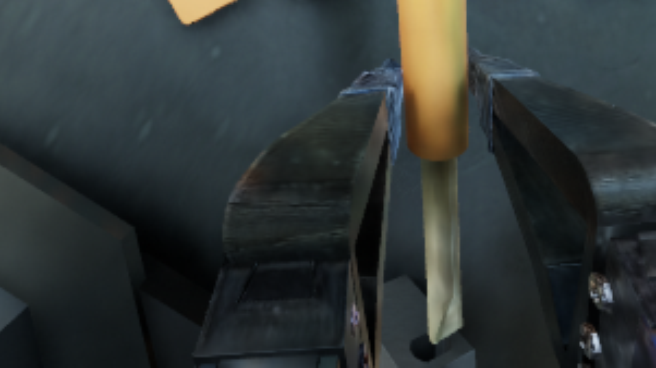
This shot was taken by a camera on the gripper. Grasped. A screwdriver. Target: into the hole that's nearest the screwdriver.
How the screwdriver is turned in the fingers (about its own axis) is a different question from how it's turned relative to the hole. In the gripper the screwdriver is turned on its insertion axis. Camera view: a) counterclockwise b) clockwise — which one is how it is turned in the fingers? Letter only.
a

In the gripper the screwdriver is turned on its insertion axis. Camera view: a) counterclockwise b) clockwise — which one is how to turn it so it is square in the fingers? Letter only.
b

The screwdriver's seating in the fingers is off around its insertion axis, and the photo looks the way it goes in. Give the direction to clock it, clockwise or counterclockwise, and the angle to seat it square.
clockwise, 28°

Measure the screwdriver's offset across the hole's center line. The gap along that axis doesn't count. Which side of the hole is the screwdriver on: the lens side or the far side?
the lens side

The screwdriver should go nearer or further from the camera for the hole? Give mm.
Further, 4.2 mm.

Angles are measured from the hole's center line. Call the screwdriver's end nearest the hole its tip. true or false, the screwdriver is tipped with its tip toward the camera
false

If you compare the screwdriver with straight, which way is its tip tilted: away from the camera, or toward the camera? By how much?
Away from the camera, 13 degrees

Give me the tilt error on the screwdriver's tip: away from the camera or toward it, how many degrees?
Away from the camera, 13°

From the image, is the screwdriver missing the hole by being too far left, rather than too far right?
No

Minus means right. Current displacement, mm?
-5.5 mm
